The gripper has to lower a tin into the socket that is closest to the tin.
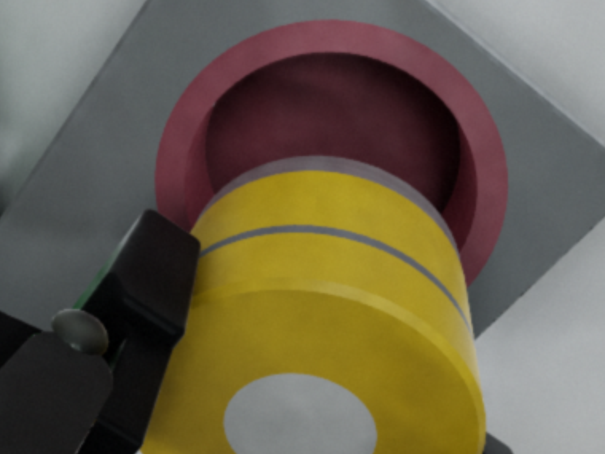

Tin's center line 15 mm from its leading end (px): [311, 352]
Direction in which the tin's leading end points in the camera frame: [0.11, -0.45, 0.88]
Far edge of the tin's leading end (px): [315, 379]

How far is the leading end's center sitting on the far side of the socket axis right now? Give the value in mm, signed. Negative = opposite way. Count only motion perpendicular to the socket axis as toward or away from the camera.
8.8
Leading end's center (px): [321, 277]
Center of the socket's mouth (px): [328, 196]

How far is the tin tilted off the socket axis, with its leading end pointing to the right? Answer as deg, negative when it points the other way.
3

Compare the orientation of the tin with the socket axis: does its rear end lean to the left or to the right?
Left
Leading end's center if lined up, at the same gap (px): [327, 219]

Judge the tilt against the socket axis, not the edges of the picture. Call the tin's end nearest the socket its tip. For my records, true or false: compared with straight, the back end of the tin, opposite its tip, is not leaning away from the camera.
False
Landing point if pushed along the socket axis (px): [323, 251]
